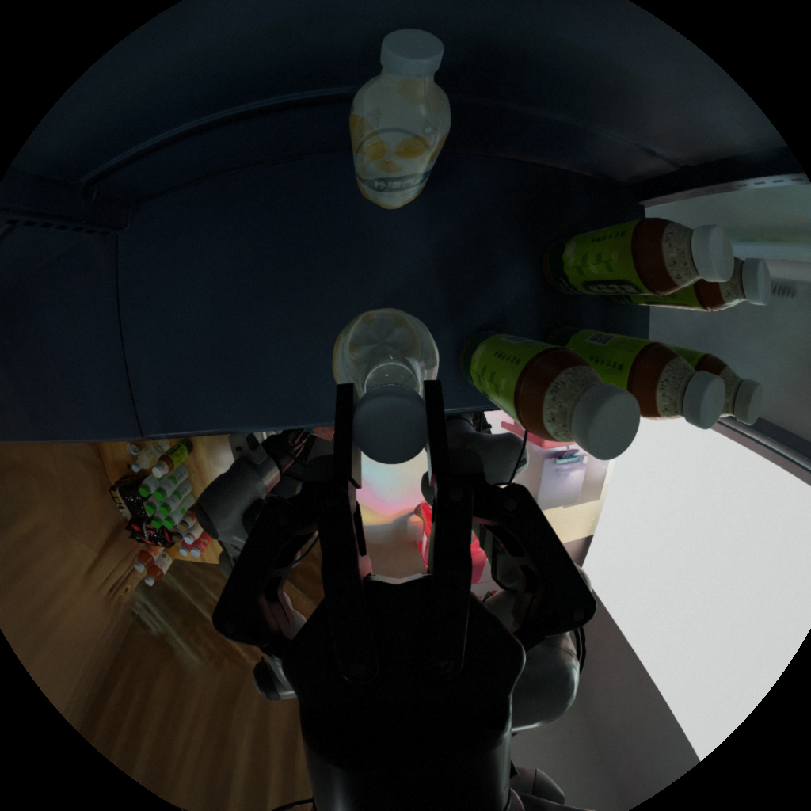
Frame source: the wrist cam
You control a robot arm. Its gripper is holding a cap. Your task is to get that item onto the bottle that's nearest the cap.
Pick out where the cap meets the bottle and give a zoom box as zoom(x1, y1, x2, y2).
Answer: zoom(330, 340, 510, 520)
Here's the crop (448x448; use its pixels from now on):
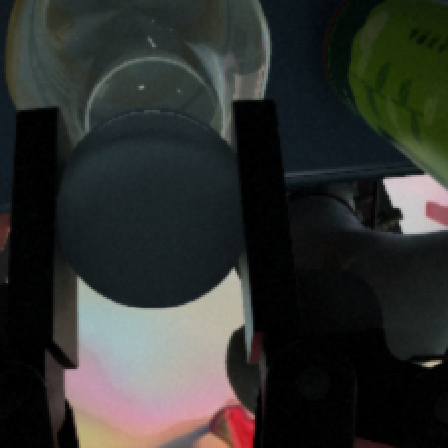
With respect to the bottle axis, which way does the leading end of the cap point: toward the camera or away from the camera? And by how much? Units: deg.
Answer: away, 1°
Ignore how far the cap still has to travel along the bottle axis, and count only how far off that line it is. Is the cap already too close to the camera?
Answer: No
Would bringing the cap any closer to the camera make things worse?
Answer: No
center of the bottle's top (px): (152, 124)
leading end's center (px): (153, 192)
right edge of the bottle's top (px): (226, 113)
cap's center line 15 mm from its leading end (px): (152, 227)
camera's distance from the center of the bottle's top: 13.1 cm
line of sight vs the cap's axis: 20°
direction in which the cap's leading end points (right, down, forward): [-0.03, -0.30, 0.95]
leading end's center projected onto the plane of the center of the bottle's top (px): (152, 187)
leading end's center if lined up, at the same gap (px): (153, 128)
